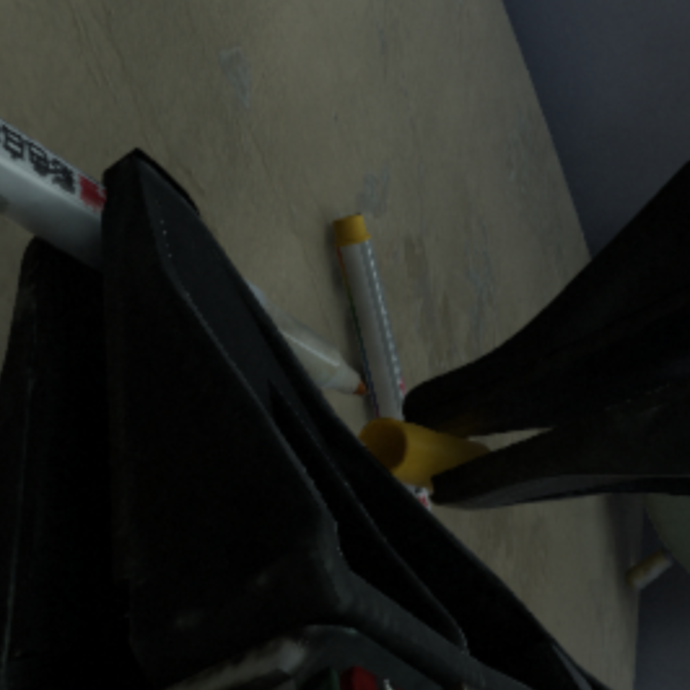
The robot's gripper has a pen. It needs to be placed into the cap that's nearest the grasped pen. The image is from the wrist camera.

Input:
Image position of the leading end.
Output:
(363,392)

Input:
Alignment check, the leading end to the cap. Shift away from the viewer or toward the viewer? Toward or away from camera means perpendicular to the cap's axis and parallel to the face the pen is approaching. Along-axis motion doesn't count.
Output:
Away

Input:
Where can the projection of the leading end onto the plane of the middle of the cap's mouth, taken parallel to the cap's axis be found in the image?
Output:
(399,404)

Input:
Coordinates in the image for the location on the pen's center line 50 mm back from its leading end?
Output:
(172,273)

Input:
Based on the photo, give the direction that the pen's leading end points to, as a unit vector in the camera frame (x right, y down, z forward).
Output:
[0.67, 0.40, 0.62]

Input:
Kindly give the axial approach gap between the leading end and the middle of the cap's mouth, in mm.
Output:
13.3 mm

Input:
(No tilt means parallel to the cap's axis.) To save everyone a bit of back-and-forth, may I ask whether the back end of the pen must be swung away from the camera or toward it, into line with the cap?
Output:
Toward

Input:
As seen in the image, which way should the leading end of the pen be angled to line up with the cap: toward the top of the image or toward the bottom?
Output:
top

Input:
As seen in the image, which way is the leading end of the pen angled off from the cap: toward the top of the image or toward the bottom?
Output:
bottom

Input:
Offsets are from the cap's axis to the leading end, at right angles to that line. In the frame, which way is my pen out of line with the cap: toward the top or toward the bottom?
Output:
top

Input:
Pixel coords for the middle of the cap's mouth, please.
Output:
(381,446)
